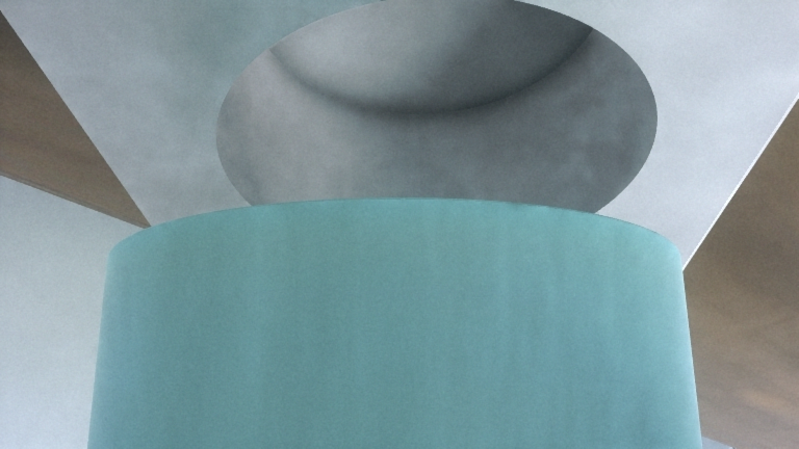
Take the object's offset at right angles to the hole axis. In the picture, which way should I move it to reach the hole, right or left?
right
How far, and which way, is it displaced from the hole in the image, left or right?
6 mm left
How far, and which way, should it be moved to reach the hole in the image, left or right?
6 mm right
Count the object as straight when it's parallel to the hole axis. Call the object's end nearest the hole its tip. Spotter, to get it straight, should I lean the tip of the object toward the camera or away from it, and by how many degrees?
Away from the camera, 15°
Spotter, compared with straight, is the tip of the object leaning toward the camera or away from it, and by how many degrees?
Toward the camera, 15°
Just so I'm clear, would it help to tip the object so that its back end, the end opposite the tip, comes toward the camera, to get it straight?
Yes
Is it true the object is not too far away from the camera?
Yes
